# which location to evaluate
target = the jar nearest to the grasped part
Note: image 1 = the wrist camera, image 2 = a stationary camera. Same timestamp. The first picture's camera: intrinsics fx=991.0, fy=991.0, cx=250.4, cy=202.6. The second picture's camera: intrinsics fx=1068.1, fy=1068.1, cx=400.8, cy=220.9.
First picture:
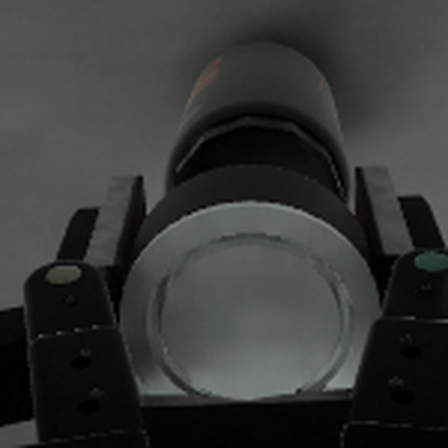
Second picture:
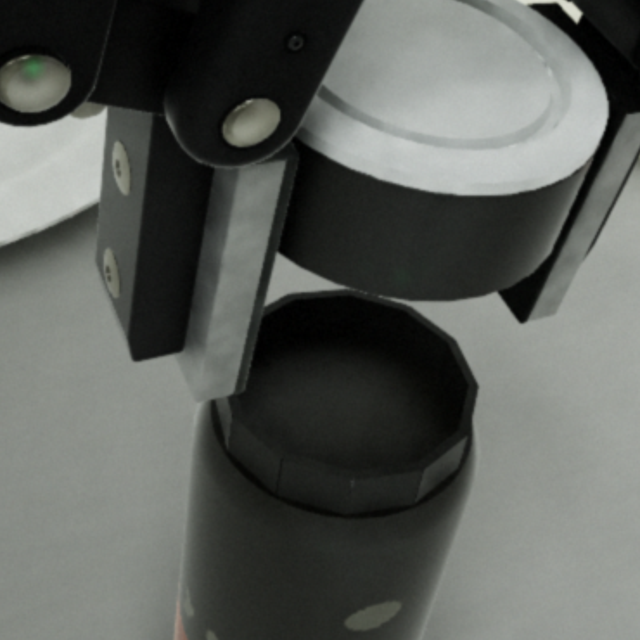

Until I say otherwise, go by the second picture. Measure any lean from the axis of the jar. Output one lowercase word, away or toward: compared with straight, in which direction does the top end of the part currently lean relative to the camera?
toward

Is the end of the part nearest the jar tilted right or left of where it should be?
left

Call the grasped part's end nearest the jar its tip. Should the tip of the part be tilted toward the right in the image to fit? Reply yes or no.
yes

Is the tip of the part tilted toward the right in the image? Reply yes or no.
no
